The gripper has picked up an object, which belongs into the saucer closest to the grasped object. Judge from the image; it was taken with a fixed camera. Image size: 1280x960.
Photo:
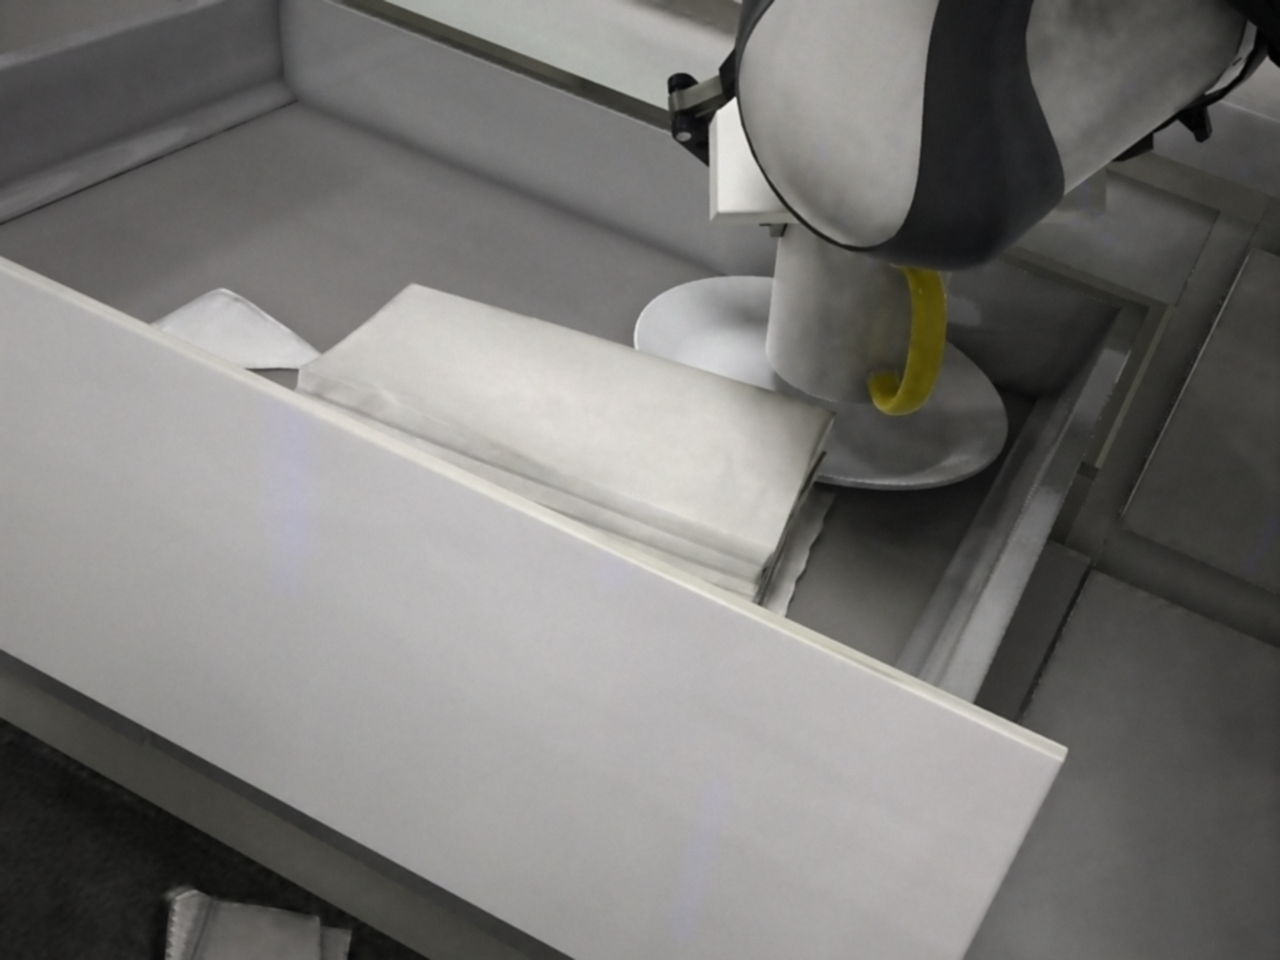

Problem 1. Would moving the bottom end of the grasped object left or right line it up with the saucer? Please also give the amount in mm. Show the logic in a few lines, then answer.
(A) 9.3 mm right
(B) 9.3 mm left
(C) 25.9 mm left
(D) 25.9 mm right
Bottom at [847, 358], saucer at [822, 371]
Gap along the axis ≈ 12.0 mm
Pushed straight in, it lands at [840, 379]
Its miss has a component of 19.0 px right
Scale that way ≈ 2.04 px/mm
Offset = 19.0 / 2.04 = 9.3 mm
Answer: B
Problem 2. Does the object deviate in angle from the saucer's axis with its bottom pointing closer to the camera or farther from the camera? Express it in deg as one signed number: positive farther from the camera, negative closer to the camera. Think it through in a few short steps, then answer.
If it were straight, the object would be seen about 62° from end-on
It's seen about 57° from end-on
Its back end leans 62 - 57 = 5° closer to the camera, so its bottom points farther from the camera
Answer: 5
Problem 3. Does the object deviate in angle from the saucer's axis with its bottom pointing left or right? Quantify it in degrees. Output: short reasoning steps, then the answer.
Bottom at [847, 358]
50 mm back along its center line: [862, 269]
If it were straight, that would be at [877, 268]
The difference has a component of 13.9 px left
At about 2.15 px/mm, that's 13.9 / 2.15 = 6.5 mm
Its back end leans asin(6.5 / 50) = 7° that way, so its bottom points right
Answer: right, 7 degrees
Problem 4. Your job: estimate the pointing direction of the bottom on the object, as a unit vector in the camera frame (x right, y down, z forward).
[-0.06, 0.78, 0.62]
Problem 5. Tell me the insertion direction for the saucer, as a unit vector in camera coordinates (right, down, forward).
[-0.21, 0.80, 0.56]
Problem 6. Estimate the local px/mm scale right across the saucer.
2.0
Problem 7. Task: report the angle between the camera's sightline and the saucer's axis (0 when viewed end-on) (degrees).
62 degrees
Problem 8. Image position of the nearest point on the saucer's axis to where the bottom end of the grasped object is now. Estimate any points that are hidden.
[829, 350]
